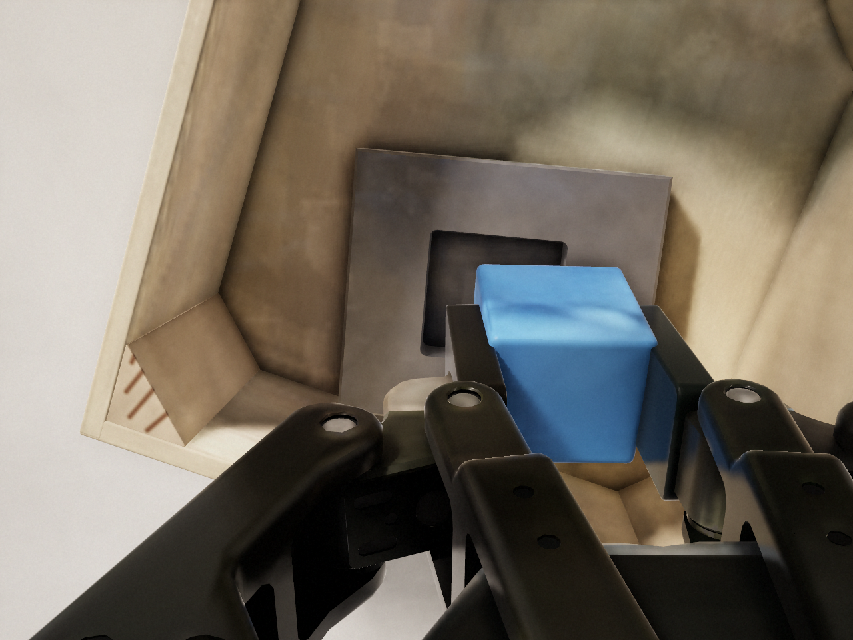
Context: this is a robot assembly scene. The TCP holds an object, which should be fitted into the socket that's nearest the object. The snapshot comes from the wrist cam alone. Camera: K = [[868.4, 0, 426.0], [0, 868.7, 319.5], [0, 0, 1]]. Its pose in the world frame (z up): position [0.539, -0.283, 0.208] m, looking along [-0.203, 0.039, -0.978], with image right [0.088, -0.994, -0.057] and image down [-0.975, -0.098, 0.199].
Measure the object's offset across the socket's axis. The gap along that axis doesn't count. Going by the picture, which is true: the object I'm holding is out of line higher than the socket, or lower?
lower
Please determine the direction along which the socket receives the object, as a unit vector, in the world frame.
[0.00, 0.00, -1.00]
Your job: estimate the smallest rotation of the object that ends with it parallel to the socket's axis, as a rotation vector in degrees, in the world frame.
[-7, 18, 0]
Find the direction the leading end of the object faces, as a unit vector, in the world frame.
[0.31, 0.12, -0.94]
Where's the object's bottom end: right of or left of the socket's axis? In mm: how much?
right, 10.1 mm
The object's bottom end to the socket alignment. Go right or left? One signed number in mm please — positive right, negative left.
-10.1
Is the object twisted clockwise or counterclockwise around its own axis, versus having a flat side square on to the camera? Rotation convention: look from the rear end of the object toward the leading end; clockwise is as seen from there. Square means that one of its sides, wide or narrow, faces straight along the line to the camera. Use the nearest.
clockwise
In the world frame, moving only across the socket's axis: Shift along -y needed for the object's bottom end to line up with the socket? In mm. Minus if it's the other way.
-10.3
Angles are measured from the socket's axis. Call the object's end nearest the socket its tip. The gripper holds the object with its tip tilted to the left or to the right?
The tip is tilted to the left.
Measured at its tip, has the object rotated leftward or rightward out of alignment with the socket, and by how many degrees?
Leftward, 5°
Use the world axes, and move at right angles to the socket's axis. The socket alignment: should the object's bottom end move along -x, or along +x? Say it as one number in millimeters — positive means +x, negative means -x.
1.8
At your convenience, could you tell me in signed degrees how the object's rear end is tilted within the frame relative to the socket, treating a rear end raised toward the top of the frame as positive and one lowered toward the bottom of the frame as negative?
-19°
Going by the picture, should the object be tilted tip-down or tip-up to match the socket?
tip-down
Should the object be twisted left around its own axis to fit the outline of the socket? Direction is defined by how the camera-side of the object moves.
no
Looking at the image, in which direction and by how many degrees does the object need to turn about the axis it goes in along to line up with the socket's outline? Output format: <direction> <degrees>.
clockwise 2
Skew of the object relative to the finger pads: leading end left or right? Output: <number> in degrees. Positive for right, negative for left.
0
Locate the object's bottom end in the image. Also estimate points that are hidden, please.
[541, 322]
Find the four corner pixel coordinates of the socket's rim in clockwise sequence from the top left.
[430, 229], [568, 242], [553, 368], [419, 355]
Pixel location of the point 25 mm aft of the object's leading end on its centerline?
[562, 391]
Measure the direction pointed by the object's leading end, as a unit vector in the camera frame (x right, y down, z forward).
[-0.04, -0.50, 0.86]
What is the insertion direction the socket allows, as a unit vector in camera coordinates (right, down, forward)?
[0.06, -0.20, 0.98]
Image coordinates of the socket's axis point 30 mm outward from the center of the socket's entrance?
[495, 327]
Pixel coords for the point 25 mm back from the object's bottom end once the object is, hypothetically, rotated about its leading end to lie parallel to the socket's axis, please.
[551, 351]
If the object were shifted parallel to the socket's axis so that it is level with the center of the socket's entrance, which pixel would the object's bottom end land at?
[537, 312]
